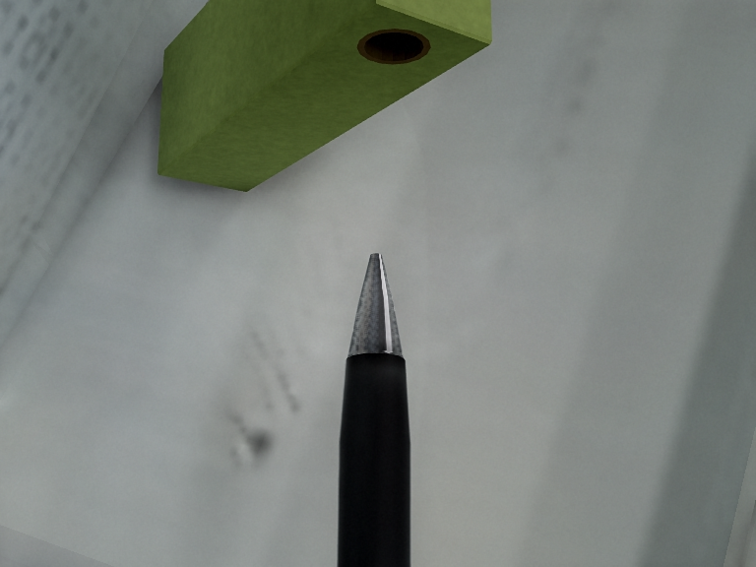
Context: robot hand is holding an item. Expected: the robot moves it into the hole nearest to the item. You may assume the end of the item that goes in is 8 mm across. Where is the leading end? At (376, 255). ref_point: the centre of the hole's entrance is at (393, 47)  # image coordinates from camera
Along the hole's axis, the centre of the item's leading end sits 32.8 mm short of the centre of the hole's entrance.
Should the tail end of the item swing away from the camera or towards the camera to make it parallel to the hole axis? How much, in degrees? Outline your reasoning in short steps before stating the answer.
If it were straight, the item would be seen about 76° from end-on
It's seen about 68° from end-on
Its tail end leans 76 - 68 = 8° towards the camera, so its leading end points away from the camera
Answer: Away, 8°
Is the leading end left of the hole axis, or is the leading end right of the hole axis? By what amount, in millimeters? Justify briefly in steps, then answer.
Leading end at (376, 255), hole at (393, 47)
Gap along the axis ≈ 32.8 mm
Pushed straight in, it lands at (375, 38)
Its miss has a component of 18.1 px left
Scale that way ≈ 6.76 px/mm
Offset = 18.1 / 6.76 = 2.7 mm
Answer: Left, 2.7 mm
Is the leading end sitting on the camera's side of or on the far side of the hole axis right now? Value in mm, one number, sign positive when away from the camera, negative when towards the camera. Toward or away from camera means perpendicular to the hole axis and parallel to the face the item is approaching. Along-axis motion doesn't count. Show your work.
Leading end at (376, 255), hole at (393, 47)
Gap along the axis ≈ 32.8 mm
Pushed straight in, it lands at (375, 38)
Its miss has a component of 8.8 px towards the camera
Scale that way ≈ 3.3 px/mm
Offset = 8.8 / 3.3 = 2.7 mm
Answer: -2.7
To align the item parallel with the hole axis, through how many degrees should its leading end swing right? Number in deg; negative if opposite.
0
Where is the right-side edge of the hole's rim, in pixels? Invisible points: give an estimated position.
(423, 47)
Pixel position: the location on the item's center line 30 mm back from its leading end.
(374, 476)
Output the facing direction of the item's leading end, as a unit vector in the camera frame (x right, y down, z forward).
[0.01, -0.94, 0.34]
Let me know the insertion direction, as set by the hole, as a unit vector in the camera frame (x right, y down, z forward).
[0.00, -0.98, 0.22]
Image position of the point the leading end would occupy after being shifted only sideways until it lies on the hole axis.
(395, 260)
